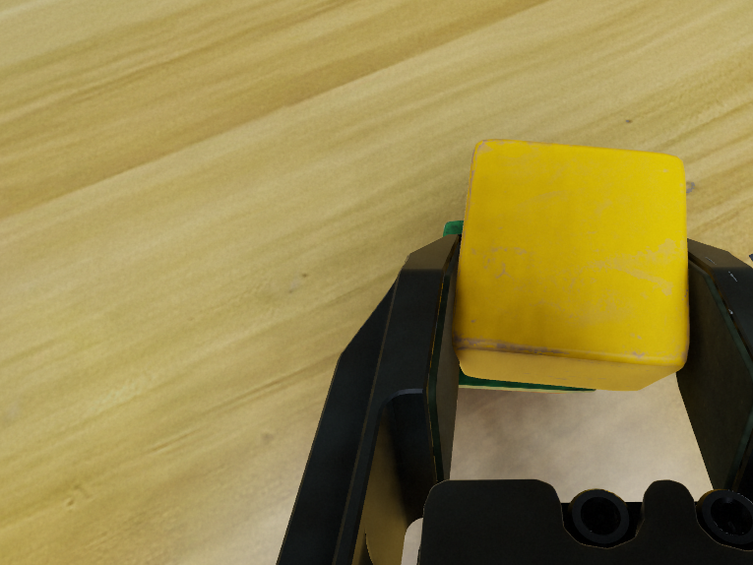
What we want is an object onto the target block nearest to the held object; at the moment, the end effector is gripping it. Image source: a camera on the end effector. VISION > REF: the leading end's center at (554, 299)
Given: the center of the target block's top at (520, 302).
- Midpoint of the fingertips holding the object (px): (558, 242)
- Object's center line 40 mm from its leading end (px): (575, 242)
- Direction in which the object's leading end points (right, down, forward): [-0.01, 0.36, 0.93]
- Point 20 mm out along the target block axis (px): (528, 287)

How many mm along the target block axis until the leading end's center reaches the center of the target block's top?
Hard to tell when looking along the axis: roughly 0 to 12 mm. A look from the side would settle it.
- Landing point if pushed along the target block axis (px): (553, 301)
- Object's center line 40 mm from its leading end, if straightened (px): (587, 263)

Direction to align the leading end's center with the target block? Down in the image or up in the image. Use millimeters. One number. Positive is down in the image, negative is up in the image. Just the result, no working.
0.3

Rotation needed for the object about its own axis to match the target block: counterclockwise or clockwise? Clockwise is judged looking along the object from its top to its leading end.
Counterclockwise

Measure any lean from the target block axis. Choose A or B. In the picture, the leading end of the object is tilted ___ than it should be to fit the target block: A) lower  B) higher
A

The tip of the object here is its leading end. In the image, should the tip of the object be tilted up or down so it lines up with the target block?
up

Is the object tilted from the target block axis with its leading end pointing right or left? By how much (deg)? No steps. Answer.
Right, 2.9 degrees

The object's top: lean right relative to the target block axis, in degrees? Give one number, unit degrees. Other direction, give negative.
-2.9

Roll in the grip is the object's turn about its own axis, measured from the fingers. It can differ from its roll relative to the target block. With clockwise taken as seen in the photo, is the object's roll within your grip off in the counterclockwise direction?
No
